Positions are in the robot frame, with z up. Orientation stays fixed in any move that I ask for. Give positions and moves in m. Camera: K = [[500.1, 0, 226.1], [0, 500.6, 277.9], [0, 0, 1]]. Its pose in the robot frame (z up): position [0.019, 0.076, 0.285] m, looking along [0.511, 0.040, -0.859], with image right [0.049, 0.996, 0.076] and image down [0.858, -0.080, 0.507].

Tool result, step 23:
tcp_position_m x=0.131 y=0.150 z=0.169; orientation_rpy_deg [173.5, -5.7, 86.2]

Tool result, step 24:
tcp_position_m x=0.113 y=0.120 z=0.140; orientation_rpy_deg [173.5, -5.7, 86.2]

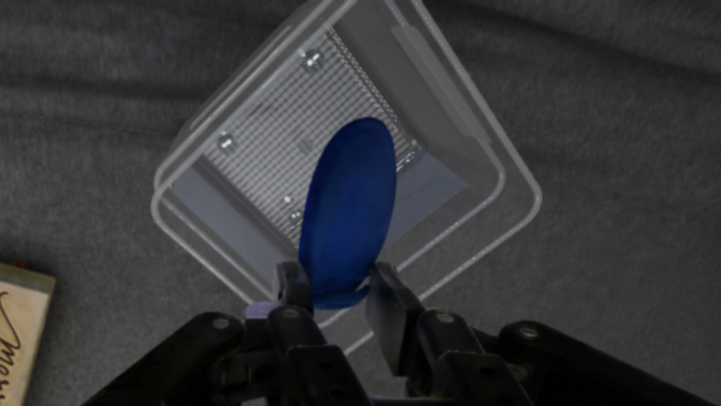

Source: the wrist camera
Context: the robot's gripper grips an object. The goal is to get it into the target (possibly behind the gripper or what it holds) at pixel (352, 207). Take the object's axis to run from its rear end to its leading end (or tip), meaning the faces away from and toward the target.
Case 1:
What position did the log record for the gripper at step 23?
x=0.131 y=0.150 z=0.169

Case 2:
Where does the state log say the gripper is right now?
x=0.113 y=0.120 z=0.140
